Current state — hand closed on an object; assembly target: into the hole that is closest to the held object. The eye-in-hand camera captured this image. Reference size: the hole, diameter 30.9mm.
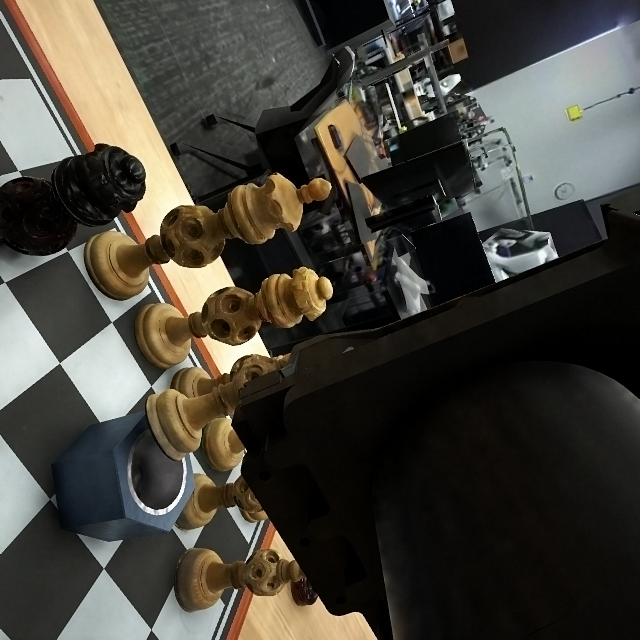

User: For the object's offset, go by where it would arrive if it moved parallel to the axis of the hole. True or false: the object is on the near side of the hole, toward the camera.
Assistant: True
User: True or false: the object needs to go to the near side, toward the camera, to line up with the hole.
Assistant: False
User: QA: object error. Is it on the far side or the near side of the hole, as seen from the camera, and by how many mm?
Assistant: Near side, 7.5 mm
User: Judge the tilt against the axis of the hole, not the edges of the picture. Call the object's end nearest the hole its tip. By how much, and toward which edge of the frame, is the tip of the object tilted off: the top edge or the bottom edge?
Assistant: 13° toward the bottom edge
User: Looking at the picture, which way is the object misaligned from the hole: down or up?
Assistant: Up
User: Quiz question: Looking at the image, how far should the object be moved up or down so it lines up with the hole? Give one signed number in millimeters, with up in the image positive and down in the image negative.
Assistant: -15.8 mm
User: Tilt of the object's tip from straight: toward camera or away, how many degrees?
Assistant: Toward, 19°
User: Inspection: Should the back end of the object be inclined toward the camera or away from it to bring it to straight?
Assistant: The back end should be inclined 19° toward the camera.
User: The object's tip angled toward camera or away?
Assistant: toward
